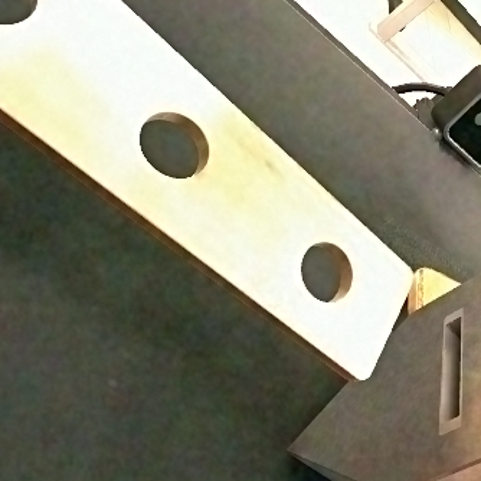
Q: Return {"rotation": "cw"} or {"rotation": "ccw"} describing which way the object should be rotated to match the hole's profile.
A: {"rotation": "ccw"}
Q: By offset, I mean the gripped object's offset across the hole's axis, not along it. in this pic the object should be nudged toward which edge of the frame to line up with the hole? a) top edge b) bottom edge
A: a
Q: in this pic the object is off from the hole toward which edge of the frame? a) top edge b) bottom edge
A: b
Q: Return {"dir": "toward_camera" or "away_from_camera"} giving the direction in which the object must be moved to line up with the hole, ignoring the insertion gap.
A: {"dir": "toward_camera"}
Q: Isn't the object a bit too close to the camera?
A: No
